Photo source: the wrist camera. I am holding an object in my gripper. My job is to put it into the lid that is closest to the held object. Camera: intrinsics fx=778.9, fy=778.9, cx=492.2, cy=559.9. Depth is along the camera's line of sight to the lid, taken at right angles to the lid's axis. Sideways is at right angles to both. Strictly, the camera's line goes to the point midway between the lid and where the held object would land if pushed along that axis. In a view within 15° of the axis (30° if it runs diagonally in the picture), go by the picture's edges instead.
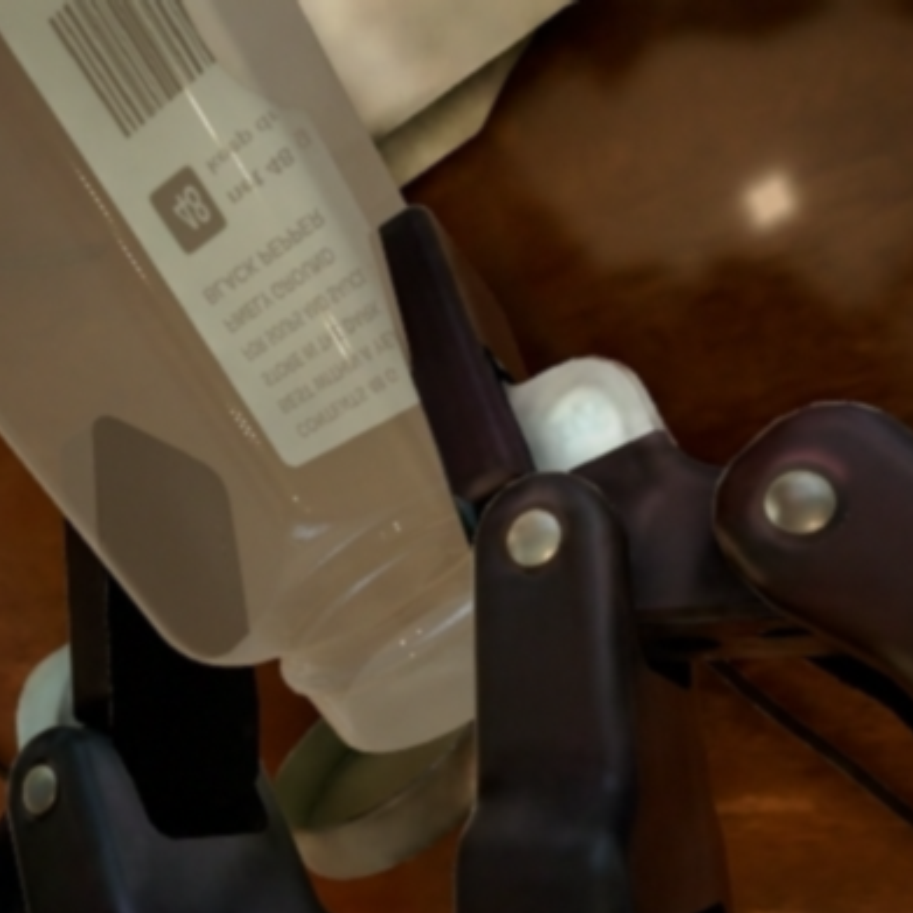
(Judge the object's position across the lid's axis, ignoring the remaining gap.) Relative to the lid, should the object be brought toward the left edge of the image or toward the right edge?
It should be brought toward the left edge.
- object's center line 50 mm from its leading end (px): [241, 332]
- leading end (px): [450, 658]
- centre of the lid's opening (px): [381, 729]
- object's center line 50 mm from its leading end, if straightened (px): [239, 335]
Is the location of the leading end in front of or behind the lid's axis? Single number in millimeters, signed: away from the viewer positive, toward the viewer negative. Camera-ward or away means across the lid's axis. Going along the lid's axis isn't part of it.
-21.8
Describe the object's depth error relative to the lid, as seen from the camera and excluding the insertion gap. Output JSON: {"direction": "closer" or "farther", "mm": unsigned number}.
{"direction": "closer", "mm": 21.8}
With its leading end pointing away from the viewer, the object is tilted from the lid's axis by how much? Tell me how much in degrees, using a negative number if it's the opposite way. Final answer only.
3
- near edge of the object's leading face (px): [495, 706]
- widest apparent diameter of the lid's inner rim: 263 px
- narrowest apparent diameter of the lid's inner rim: 101 px
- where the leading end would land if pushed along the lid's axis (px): [493, 723]
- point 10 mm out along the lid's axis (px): [348, 683]
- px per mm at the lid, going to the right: 6.1
